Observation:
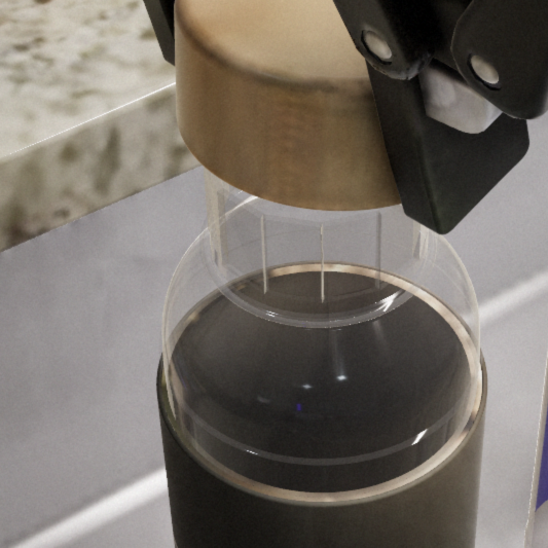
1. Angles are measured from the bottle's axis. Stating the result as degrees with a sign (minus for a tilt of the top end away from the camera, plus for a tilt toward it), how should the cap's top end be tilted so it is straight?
+2.3°
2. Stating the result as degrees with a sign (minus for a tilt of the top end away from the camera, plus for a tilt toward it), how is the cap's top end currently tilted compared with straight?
-2.3°
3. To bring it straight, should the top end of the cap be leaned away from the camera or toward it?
Lean it 2.3 degrees toward the camera.
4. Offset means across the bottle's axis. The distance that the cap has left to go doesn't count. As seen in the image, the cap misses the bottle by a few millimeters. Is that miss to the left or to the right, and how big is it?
To the right, 2.7 mm
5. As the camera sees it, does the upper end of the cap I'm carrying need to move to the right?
No
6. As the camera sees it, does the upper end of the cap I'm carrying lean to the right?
Yes
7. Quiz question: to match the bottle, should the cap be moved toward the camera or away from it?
Away from it
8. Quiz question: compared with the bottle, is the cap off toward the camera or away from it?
Toward it
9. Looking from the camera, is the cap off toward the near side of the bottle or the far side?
Near side
